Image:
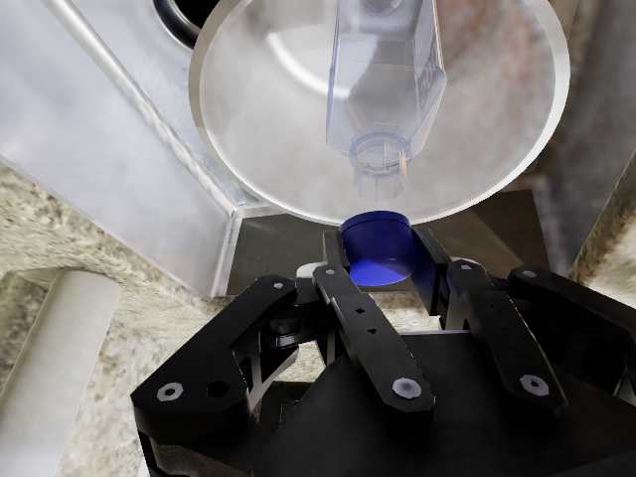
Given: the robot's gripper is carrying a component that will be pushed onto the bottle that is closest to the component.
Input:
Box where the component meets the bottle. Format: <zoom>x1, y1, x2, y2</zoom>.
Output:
<zoom>290, 130, 460, 300</zoom>
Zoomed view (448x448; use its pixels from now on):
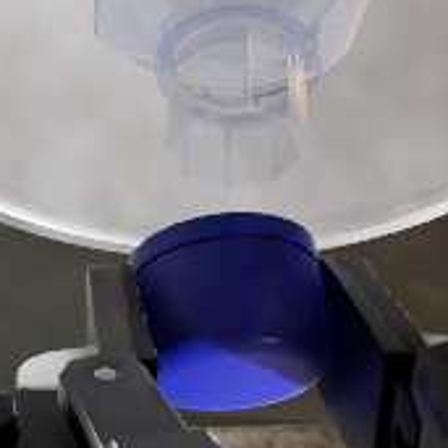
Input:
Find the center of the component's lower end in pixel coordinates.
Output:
(220, 261)
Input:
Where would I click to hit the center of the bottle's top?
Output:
(237, 152)
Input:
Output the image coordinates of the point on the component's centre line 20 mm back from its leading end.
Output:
(235, 370)
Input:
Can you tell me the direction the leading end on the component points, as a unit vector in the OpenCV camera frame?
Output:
[-0.05, -0.89, 0.46]
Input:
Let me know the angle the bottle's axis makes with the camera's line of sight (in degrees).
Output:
52.1°
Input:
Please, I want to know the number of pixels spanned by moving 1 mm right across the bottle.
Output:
5.5
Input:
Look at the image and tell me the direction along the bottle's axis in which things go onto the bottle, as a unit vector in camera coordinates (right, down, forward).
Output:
[0.08, -0.86, 0.50]
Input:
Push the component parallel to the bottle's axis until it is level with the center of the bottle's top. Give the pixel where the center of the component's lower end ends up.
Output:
(222, 139)
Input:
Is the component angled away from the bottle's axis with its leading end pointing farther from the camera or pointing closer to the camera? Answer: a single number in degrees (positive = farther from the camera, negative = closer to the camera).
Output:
-3.7
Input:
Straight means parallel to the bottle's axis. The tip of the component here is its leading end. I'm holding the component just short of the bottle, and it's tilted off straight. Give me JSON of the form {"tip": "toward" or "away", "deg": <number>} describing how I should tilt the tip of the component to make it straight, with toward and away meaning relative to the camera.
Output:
{"tip": "away", "deg": 3.7}
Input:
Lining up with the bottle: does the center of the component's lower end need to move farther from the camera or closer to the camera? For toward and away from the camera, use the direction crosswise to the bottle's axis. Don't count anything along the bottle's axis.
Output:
farther
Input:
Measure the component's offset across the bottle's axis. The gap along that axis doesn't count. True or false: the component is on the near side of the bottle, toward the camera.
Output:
True
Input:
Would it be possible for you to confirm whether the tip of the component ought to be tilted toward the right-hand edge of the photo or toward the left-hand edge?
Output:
It ought to be tilted toward the right-hand edge.
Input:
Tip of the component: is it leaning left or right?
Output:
Left.
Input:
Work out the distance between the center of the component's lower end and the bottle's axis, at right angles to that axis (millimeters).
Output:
5 mm
